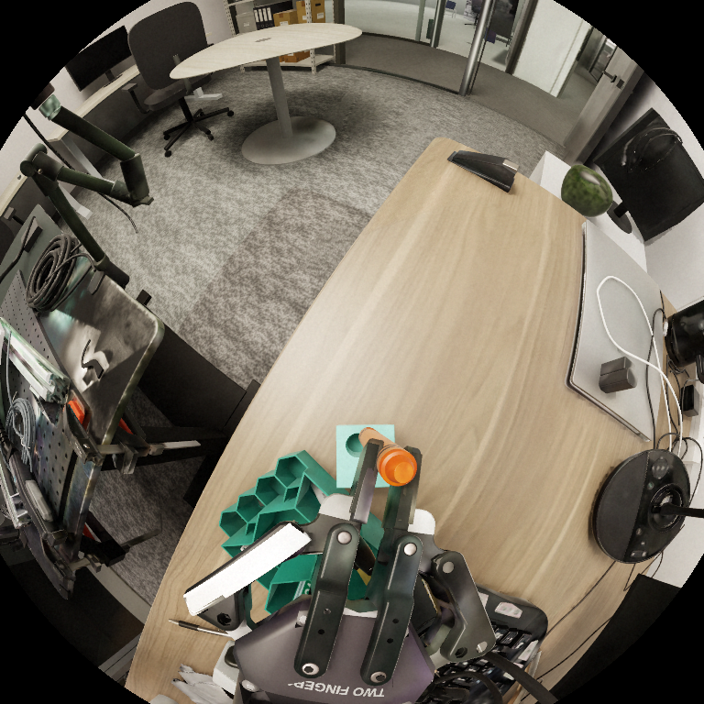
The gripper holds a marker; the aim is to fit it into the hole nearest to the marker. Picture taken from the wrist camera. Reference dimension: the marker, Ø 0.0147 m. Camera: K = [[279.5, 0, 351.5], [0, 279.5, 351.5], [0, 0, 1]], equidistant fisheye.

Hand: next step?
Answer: Tilt the marker's rear end 3° left and 4° up in the image, pivoting on its leading end. Shift the marker 7.7 mm left and 7.1 mm down in the image. Then slide it straight in.

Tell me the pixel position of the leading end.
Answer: (368, 436)

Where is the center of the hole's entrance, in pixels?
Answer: (358, 445)

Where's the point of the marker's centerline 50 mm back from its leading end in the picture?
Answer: (377, 446)

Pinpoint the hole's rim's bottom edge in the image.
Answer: (358, 457)

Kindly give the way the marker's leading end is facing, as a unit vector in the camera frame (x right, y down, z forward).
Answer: [-0.05, 0.18, 0.98]

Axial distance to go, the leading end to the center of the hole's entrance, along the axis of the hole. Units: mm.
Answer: Hard to tell from nearly end-on: probably 0 to 13 mm. A look from the side would settle it.

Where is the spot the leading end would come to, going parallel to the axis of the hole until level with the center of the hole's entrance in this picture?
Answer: (368, 436)

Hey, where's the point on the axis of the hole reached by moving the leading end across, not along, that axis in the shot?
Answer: (358, 445)

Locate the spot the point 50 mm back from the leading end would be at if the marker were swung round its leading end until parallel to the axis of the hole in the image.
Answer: (373, 440)
